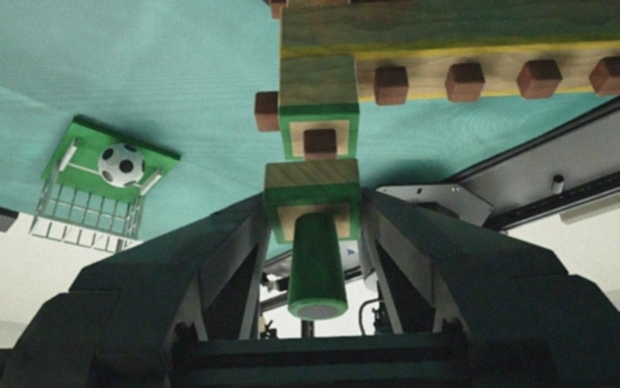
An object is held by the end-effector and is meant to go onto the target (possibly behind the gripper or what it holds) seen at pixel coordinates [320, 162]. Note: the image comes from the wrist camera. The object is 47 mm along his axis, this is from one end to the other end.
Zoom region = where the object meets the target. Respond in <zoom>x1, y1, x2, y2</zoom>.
<zoom>170, 60, 460, 350</zoom>
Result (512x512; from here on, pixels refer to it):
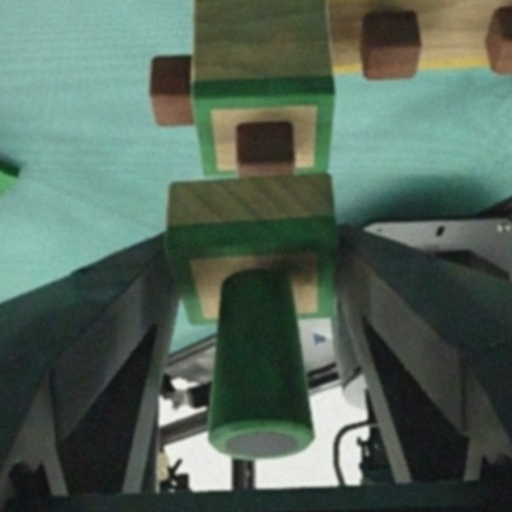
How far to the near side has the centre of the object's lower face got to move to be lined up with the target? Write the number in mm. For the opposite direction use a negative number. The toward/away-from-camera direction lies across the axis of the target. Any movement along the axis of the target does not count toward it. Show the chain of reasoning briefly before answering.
Leading end at (254,220), target at (266,179)
Gap along the axis ≈ 16.1 mm
Pushed straight on, it lands at (252,156)
Its miss has a component of 24.2 px to the near side
Scale that way ≈ 2.6 px/mm
Offset = 24.2 / 2.6 = 9.3 mm
Final answer: -9.3
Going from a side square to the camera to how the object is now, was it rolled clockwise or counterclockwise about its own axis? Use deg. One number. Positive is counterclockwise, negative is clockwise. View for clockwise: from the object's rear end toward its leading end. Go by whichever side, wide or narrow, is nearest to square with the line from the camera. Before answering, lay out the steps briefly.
Across its leading end, its midline runs from (178,225) to (331,215)
Square to the camera, that would run from (178,222) to (331,217)
So it's rolled about 3° counterclockwise
Final answer: +3
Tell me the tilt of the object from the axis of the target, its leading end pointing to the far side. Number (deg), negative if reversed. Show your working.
If it were straight, the object would be seen about 59° from end-on
It's seen about 56° from end-on
Its rear end leans 59 - 56 = 3° to the near side, so its leading end points to the far side
Final answer: +3
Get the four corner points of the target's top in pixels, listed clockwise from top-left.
(236,164), (294,162), (294,194), (239,196)
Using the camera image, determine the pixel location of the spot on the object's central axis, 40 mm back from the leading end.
(260,405)
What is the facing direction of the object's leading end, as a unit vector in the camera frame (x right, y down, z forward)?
[-0.02, -0.84, 0.55]
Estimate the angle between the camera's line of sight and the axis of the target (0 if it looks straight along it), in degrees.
56°
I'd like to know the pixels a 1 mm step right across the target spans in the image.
4.4
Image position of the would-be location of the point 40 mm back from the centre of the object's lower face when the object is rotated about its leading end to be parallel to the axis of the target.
(260,410)
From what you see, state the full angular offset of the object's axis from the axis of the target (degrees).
3°
